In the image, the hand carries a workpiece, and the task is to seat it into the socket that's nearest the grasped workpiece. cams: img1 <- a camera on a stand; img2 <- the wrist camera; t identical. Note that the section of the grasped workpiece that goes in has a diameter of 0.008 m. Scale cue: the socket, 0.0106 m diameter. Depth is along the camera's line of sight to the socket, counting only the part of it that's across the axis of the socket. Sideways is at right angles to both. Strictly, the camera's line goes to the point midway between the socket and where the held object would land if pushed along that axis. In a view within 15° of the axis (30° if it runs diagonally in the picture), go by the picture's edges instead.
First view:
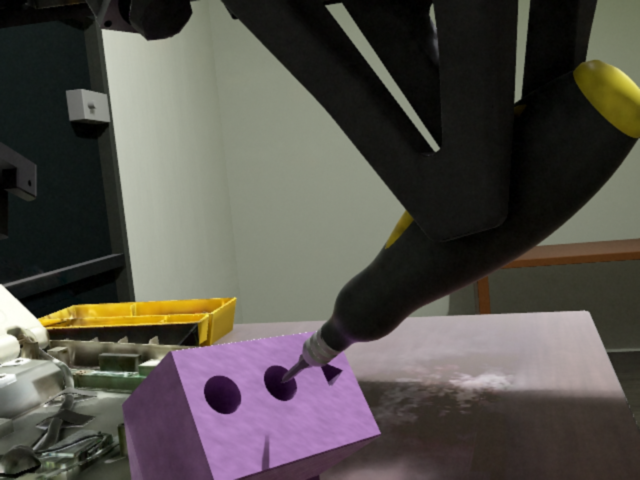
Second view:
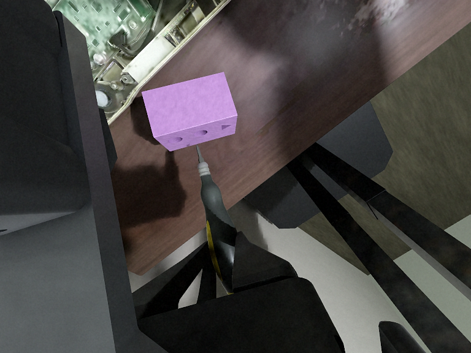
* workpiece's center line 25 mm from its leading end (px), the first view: [335, 336]
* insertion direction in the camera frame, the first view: [-0.55, 0.57, 0.60]
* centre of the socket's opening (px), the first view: [280, 382]
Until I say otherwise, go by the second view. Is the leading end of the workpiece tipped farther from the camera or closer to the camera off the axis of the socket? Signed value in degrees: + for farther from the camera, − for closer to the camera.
0
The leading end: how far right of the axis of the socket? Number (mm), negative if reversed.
-5.0
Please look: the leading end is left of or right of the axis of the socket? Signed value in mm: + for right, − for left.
-5.0
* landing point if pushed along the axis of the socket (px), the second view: [194, 136]
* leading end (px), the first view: [281, 382]
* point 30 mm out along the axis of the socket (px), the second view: [211, 171]
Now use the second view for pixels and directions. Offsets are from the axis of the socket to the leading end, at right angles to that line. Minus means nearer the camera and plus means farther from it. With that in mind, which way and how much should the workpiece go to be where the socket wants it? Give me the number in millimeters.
-2.4 mm
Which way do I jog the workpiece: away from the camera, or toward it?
toward
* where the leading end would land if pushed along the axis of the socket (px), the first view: [268, 393]
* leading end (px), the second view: [196, 144]
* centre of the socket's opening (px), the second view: [200, 133]
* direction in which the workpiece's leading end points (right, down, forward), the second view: [-0.29, -0.95, 0.11]
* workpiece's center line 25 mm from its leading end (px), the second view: [205, 176]
